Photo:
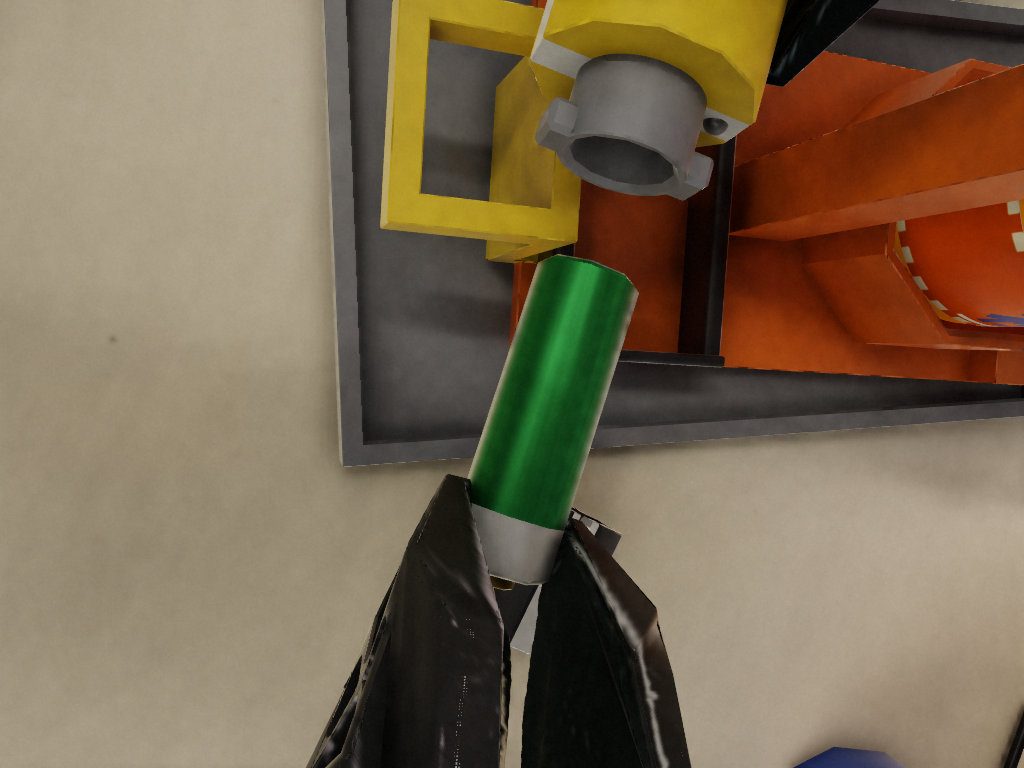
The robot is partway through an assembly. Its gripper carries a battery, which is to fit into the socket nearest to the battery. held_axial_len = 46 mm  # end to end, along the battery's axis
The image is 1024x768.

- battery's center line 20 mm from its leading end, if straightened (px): [551, 405]
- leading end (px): [589, 272]
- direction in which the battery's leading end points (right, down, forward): [0.31, -0.95, 0.09]
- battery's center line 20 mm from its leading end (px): [547, 404]
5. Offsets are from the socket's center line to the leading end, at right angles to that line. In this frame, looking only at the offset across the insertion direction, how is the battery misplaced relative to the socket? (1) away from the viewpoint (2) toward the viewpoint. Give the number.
2
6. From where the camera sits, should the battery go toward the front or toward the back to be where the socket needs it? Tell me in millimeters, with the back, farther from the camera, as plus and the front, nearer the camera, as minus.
+2 mm
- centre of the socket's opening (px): [619, 166]
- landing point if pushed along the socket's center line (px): [621, 161]
